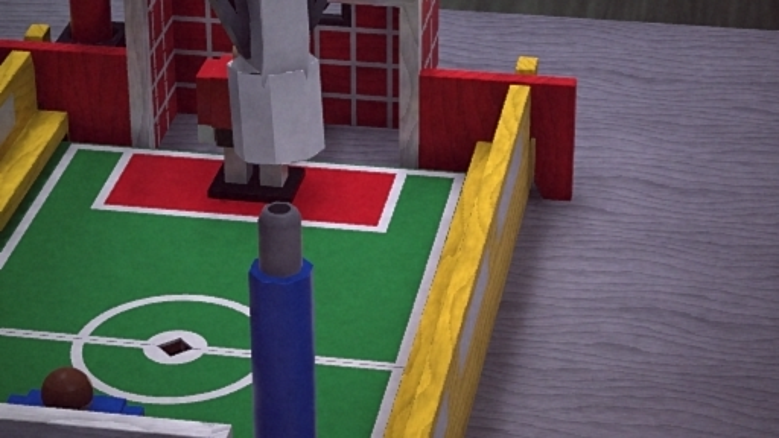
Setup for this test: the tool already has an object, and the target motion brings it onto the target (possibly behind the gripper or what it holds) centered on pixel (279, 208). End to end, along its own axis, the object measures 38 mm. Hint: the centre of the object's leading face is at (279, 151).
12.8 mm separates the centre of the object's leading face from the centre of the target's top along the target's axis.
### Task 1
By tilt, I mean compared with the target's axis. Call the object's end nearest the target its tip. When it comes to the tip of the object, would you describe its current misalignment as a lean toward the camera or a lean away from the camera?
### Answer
Toward

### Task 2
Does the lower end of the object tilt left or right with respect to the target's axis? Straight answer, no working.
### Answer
right

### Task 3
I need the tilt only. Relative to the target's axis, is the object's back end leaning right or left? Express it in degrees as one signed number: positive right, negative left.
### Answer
-3

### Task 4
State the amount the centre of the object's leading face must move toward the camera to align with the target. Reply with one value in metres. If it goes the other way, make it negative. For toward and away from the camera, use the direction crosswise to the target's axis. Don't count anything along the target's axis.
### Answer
-0.0006
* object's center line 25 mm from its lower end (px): (269, 24)
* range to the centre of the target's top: 45.7 cm
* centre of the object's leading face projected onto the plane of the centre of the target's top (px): (281, 210)
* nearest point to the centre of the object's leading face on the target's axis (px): (277, 149)
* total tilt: 8 degrees
